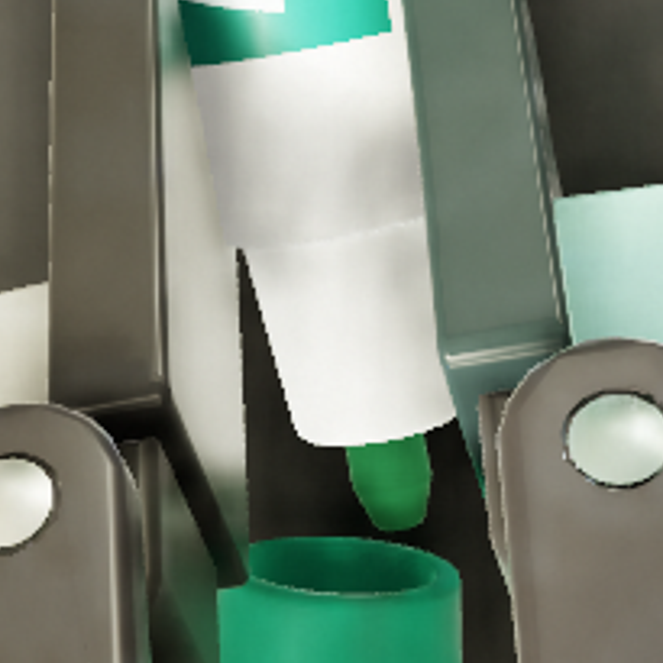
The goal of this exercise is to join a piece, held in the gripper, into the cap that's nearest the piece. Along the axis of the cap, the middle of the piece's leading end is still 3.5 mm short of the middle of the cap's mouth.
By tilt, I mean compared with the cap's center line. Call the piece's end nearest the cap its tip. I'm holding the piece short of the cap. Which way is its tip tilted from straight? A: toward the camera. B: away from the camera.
B

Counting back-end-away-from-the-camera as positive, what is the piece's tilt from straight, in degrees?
-3 degrees

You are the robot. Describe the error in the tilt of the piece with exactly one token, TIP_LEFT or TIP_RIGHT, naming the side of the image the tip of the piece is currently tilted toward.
TIP_RIGHT

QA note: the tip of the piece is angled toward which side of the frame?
Right

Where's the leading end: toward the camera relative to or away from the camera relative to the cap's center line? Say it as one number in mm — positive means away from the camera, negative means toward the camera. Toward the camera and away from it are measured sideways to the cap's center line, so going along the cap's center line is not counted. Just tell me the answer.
-2

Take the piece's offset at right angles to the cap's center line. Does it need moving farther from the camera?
Yes.

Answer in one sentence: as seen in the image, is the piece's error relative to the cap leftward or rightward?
Its error is rightward.

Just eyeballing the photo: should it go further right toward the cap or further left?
It should go further left.

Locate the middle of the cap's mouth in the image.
(340, 566)

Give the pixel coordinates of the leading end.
(400, 525)

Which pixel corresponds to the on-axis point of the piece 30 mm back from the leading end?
(314, 78)

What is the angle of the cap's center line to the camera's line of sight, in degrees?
75 degrees

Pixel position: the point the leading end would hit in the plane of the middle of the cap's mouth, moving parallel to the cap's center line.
(397, 576)

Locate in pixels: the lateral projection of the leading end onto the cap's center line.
(343, 515)

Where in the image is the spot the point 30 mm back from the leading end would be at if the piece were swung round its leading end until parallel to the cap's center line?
(425, 69)

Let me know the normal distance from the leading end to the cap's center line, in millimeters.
4 mm
